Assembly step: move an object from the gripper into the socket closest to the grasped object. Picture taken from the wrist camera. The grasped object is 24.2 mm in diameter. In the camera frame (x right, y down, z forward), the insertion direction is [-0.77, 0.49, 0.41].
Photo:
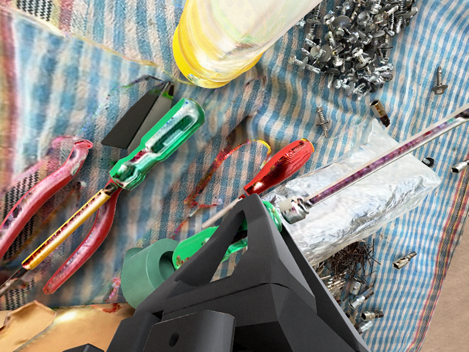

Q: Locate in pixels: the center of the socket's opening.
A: (172, 267)
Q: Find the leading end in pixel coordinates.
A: (182, 261)
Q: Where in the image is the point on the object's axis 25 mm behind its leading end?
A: (207, 248)
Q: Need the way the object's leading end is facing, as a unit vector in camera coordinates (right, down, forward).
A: [-0.75, 0.50, 0.43]
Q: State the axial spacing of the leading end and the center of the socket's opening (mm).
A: 16.1
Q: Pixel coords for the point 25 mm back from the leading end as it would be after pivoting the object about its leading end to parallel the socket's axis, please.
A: (207, 248)
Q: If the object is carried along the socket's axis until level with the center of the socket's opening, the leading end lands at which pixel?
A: (167, 269)
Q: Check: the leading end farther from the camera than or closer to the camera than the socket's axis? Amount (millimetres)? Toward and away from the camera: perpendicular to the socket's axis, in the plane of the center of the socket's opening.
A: 5.7 mm closer
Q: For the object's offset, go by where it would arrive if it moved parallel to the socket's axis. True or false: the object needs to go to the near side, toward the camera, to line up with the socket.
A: False
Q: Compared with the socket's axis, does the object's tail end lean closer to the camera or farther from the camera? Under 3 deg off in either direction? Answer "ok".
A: ok
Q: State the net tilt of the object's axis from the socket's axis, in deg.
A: 1
